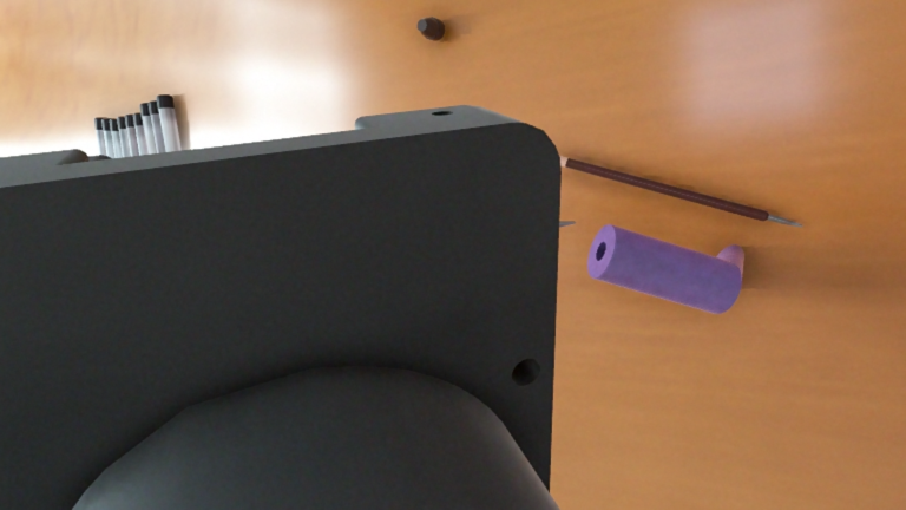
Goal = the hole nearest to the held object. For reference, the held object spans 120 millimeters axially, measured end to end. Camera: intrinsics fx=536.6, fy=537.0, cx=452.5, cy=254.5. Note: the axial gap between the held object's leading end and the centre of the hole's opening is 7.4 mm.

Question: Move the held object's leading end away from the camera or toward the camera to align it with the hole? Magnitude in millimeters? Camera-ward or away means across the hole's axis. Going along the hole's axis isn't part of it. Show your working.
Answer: Leading end at (576, 222), hole at (600, 251)
Gap along the axis ≈ 7.4 mm
Pushed straight in, it lands at (597, 228)
Its miss has a component of 10.3 px away from the camera
Scale that way ≈ 1.29 px/mm
Offset = 10.3 / 1.29 = 8.0 mm
Answer: toward, 8.0 mm
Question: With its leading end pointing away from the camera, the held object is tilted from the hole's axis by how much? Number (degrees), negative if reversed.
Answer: 5
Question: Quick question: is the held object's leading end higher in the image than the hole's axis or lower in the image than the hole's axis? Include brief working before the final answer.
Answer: Leading end at (576, 222), hole at (600, 251)
Gap along the axis ≈ 7.4 mm
Pushed straight in, it lands at (597, 228)
Its miss has a component of 20.5 px up in the image
Scale that way ≈ 3.23 px/mm
Offset = 20.5 / 3.23 = 6.3 mm
Answer: higher
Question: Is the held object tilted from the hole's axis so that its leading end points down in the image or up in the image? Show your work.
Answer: Leading end at (576, 222)
10 mm back along its center line: (546, 225)
If it were straight, that would be at (546, 213)
The difference has a component of 12.0 px down in the image
At about 3.22 px/mm, that's 12.0 / 3.22 = 3.7 mm
Its rear end leans asin(3.7 / 10) = 22° that way, so its leading end points up in the image
Answer: up
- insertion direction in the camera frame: [0.95, 0.27, 0.15]
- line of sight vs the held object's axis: 66°
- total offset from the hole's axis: 10.2 mm
